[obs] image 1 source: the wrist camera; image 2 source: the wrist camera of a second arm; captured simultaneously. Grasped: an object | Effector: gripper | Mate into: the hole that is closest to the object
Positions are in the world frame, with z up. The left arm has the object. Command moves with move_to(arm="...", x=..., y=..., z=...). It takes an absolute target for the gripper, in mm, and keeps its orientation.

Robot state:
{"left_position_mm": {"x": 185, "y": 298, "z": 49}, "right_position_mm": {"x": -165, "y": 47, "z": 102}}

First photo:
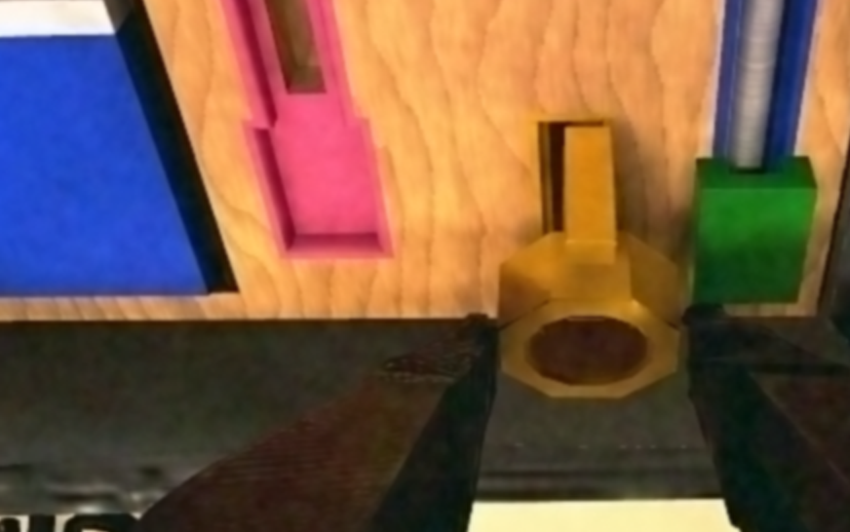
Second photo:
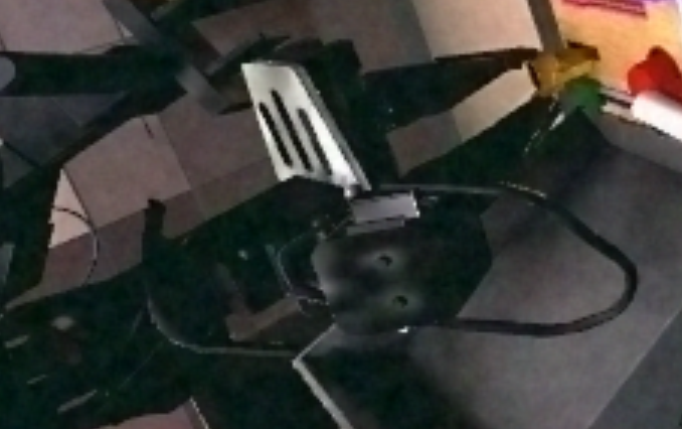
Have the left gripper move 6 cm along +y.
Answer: move_to(arm="left", x=185, y=358, z=49)
